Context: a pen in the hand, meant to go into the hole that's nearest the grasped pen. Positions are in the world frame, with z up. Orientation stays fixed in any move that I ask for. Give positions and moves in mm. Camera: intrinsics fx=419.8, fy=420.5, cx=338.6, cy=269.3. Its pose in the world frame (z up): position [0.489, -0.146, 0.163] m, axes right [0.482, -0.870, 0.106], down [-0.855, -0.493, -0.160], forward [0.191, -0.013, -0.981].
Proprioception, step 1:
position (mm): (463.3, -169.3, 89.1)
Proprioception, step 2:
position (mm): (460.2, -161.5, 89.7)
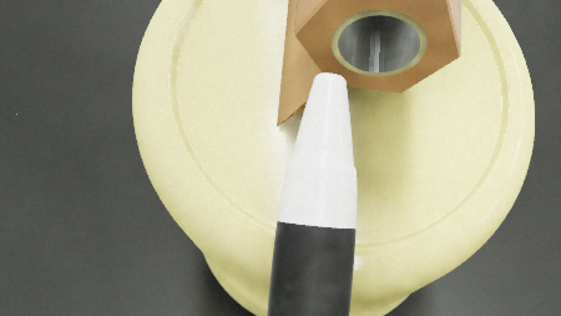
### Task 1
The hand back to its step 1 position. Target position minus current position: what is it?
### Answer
(3.1, -7.8, -0.6)
